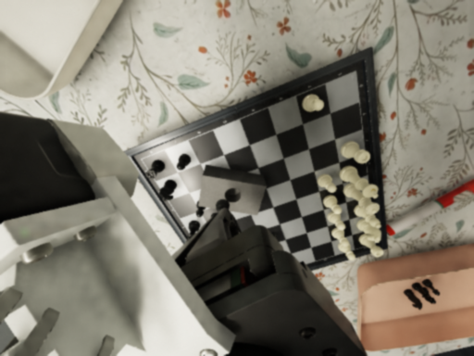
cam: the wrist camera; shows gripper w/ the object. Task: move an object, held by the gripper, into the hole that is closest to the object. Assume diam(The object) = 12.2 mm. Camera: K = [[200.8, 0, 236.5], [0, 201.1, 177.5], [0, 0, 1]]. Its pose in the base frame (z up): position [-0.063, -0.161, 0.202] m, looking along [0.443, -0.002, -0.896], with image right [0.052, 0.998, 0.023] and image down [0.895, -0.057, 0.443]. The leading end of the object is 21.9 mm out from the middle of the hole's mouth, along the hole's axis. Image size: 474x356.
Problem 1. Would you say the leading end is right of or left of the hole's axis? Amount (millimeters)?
9 mm left
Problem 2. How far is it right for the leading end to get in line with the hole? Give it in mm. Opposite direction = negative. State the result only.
+9
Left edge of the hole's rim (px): [224, 195]
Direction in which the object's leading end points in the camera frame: [-0.02, -0.43, 0.90]
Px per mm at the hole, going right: 1.0
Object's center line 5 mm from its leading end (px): [222, 207]
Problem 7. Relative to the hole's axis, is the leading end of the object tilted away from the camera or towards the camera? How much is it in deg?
Hard to tell from this view: probably between 23° towards and 14° away. I'd look again from closer, or from another side.
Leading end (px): [222, 204]
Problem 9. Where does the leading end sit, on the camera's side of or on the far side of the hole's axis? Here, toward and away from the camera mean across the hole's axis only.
Camera's side
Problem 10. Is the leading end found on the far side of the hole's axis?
No
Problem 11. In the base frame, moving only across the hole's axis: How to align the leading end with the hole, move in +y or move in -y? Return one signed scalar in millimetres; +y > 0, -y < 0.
+9
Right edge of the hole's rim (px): [241, 195]
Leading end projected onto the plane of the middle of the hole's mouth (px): [223, 192]
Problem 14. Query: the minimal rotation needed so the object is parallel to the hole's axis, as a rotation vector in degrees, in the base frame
[0, 1, 0]
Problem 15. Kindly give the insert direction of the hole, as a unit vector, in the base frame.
[0.00, 0.00, -1.00]
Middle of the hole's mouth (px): [232, 195]
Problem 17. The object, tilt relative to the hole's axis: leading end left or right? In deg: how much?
Can't tell exactly from this view: somewhere between 29° left and 8° right. A closer look or another angle would help.
